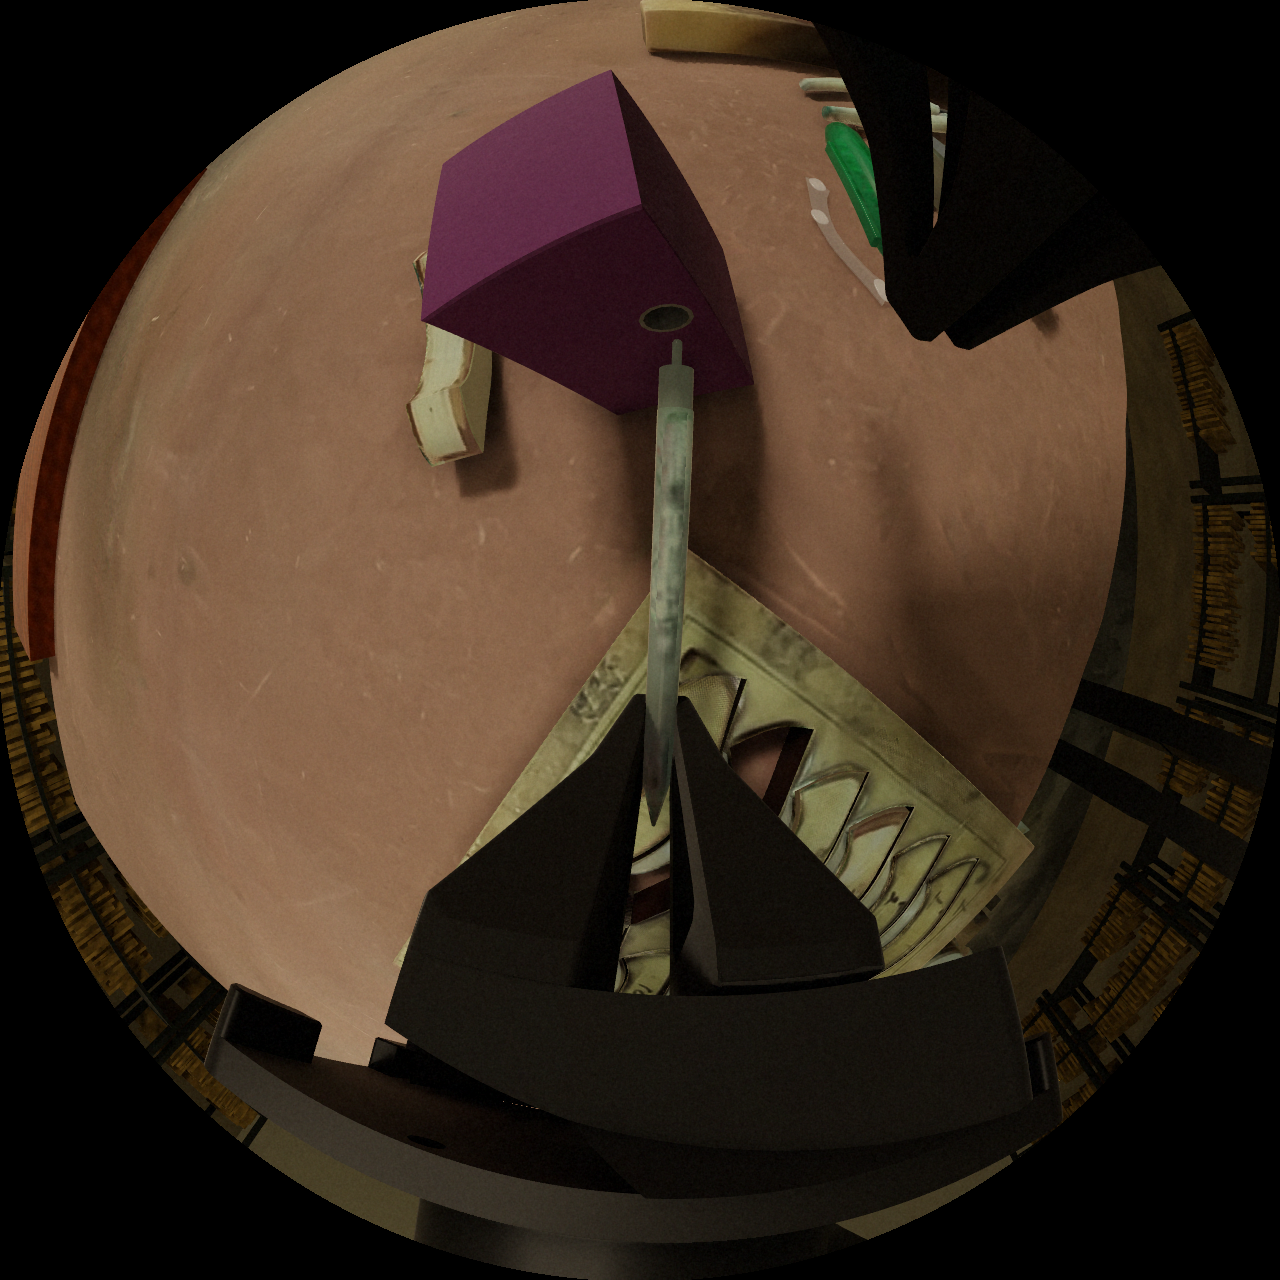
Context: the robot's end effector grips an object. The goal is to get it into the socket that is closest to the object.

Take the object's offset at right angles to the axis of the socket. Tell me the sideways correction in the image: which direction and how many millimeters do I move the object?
Left, 1.6 mm

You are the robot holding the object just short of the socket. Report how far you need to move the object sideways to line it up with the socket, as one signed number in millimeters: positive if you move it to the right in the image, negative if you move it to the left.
-1.6 mm

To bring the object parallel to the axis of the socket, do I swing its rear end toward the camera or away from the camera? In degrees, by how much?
Toward, 8.2°

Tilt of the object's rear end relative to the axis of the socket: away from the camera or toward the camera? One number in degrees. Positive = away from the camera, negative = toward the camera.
8.2

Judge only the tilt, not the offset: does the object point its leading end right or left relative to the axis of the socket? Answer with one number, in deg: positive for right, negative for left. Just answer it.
9.6

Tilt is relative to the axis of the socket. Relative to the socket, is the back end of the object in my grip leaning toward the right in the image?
No
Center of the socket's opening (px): (666, 318)
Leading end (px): (677, 339)
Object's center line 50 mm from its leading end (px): (668, 567)
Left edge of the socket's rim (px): (643, 321)
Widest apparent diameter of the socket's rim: 46 px
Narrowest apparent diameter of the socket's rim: 23 px
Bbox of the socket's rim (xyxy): [643, 306, 689, 329]
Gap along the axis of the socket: 0.0060 m
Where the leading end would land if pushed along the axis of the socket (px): (673, 317)
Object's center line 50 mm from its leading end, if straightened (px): (708, 569)
